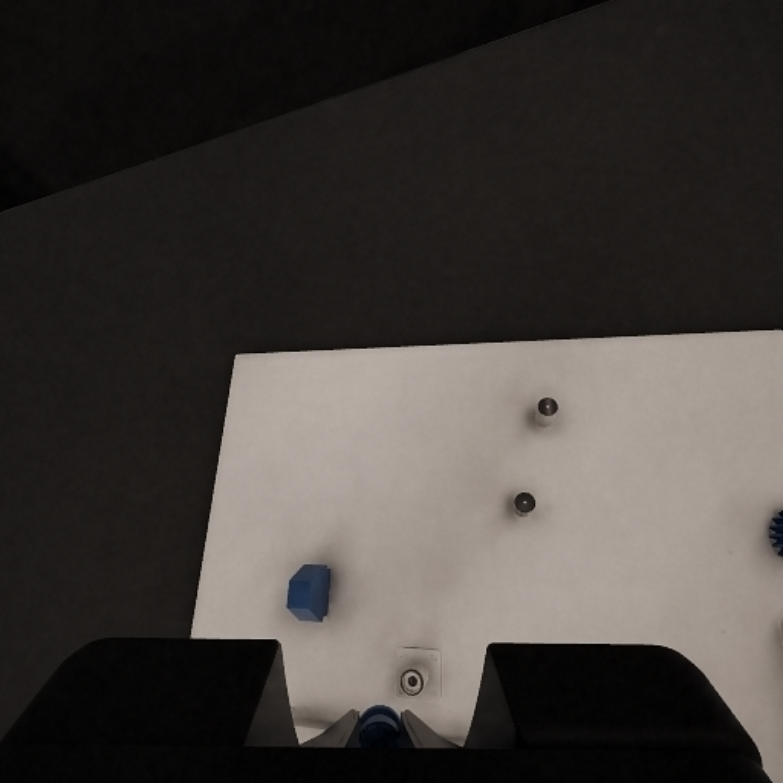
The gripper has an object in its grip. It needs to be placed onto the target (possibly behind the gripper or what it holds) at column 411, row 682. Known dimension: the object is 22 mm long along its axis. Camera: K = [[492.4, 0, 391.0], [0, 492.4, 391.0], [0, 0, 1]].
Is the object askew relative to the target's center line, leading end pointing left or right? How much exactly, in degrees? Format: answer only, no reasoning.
Left, 12°
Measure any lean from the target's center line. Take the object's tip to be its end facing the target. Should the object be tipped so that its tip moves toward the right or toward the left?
Its tip should move toward the right.
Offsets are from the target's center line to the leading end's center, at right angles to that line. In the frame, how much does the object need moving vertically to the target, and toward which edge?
7.4 mm, toward the top edge
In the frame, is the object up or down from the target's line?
It's down from the line in the frame.
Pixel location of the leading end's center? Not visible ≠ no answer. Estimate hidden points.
(379, 732)
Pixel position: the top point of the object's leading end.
(380, 704)
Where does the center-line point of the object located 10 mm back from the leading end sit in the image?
(379, 743)
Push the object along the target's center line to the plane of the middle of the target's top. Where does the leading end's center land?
(399, 705)
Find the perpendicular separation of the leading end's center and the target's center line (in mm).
8.8 mm
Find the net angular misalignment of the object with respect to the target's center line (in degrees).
12°
